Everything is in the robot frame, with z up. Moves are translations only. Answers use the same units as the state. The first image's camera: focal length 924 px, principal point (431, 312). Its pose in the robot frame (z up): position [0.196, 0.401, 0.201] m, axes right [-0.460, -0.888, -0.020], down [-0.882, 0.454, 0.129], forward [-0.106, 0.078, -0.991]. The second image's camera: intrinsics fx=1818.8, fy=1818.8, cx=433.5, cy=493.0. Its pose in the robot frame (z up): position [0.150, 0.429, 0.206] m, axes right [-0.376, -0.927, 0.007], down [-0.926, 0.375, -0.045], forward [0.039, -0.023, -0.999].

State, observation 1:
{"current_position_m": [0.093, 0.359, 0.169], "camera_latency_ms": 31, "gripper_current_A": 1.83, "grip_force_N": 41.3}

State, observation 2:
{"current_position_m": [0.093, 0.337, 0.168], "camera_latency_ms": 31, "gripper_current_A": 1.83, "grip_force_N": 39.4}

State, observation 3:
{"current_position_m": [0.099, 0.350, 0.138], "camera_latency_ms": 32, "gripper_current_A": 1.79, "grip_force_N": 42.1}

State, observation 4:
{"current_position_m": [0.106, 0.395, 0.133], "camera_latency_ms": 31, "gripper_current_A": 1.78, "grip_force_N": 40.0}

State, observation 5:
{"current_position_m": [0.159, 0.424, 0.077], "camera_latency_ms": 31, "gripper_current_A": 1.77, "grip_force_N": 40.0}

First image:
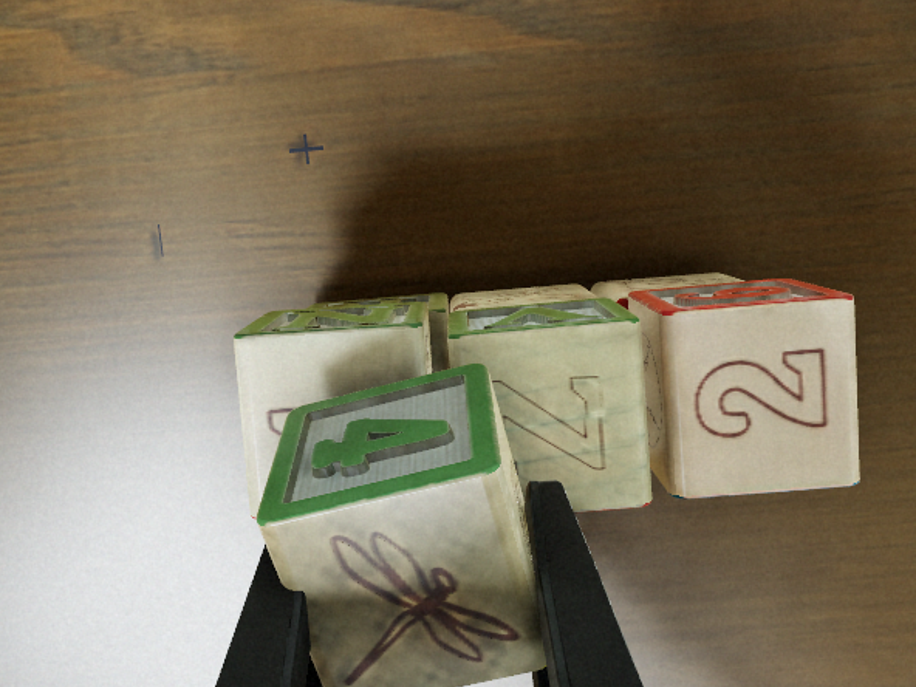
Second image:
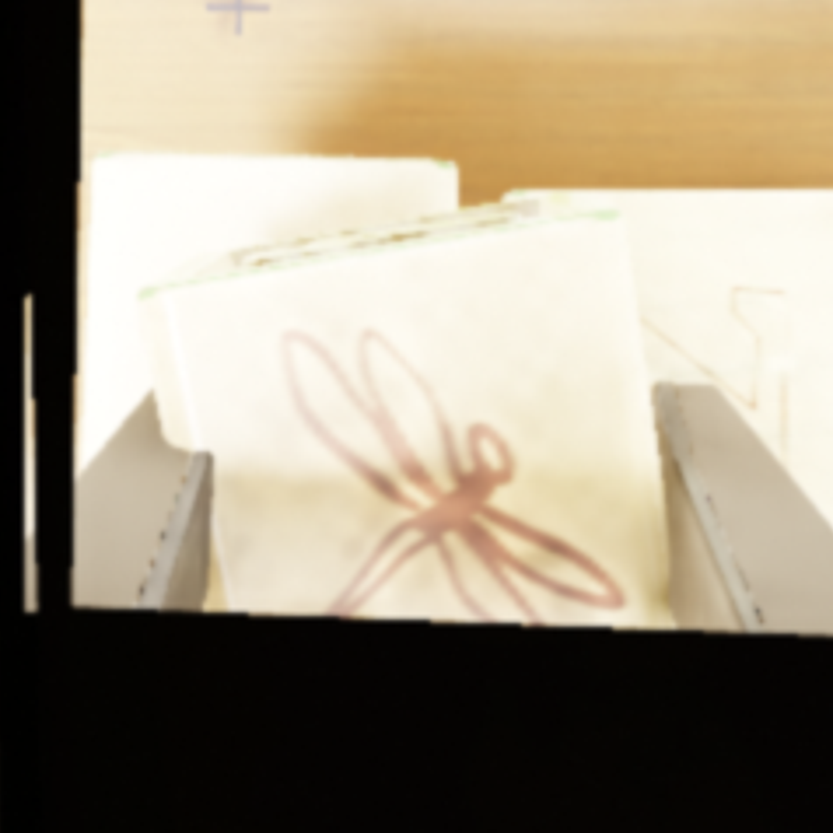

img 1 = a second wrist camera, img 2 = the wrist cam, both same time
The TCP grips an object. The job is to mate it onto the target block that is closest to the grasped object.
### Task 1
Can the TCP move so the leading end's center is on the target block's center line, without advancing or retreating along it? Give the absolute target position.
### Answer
[0.170, 0.433, 0.077]
